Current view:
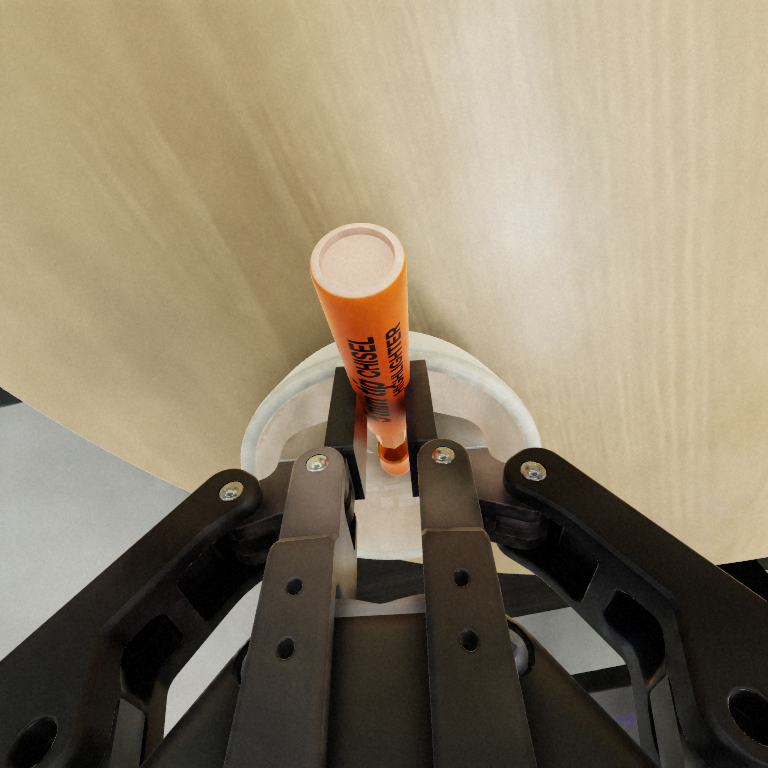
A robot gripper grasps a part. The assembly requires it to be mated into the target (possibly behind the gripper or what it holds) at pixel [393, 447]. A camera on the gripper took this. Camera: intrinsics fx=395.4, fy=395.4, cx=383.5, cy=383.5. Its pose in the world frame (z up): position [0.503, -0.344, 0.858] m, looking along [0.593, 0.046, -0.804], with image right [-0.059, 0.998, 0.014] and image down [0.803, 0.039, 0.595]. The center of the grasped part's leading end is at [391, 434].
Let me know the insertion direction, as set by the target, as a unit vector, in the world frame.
[0.85, 0.13, -0.50]

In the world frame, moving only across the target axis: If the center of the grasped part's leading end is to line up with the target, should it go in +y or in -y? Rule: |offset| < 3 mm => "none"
none

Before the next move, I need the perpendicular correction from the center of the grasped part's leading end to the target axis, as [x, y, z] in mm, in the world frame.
[-0.8, -0.7, -1.6]

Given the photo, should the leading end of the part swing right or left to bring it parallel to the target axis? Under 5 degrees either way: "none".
none

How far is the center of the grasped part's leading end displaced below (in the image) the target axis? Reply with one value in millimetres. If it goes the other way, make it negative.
2

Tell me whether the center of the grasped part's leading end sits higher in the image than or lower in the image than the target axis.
lower

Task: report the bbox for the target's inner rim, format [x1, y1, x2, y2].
[379, 433, 407, 461]

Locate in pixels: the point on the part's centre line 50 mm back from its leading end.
[383, 392]

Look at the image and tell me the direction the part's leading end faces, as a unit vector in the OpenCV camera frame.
[0.07, 0.39, 0.92]

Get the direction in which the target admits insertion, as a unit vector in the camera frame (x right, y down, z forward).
[0.08, 0.39, 0.92]

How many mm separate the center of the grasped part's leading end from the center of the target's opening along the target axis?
Unclear from nearly end-on: roughly 17 to 38 mm. A look from the side would settle it.

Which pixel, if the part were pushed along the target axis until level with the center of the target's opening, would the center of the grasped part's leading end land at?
[394, 450]

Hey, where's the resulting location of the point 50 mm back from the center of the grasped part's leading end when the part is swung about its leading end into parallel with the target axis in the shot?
[382, 392]
